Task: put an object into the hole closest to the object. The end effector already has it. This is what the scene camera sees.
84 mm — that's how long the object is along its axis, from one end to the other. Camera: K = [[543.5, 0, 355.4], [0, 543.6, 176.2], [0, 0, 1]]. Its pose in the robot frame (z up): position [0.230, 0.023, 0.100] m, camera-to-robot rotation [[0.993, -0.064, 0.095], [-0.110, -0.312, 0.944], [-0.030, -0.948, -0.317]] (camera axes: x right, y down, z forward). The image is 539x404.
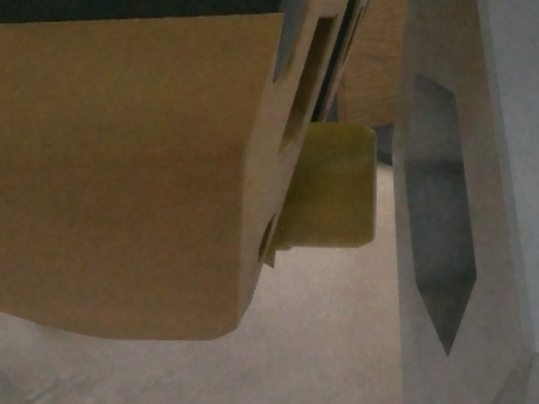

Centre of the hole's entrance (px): (431, 207)
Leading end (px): (375, 185)
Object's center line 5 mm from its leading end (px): (334, 185)
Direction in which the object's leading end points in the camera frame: [1.00, 0.02, -0.06]
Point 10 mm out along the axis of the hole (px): (344, 213)
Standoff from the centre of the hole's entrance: 5.8 mm
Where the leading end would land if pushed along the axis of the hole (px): (422, 182)
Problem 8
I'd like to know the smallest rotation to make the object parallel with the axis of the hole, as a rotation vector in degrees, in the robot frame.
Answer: [0, -1, 10]
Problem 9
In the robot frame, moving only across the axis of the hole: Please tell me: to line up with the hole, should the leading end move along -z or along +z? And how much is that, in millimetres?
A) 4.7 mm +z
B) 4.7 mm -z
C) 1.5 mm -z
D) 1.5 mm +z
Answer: C
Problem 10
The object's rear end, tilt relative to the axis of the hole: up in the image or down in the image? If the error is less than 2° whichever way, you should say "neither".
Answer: Up
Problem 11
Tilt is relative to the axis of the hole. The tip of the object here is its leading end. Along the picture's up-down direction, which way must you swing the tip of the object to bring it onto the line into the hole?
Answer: Upward
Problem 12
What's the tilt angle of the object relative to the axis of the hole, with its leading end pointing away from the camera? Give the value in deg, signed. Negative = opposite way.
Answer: -9
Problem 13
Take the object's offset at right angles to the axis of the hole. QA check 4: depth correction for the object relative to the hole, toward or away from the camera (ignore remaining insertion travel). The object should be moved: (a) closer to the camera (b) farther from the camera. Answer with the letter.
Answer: a
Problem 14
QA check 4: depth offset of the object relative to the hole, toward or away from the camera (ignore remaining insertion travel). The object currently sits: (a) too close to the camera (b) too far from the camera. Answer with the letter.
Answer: b
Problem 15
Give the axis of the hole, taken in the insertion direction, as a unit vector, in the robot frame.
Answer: [1.00, 0.00, 0.00]
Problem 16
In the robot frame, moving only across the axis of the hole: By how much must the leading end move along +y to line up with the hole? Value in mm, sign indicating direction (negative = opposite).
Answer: -4.4
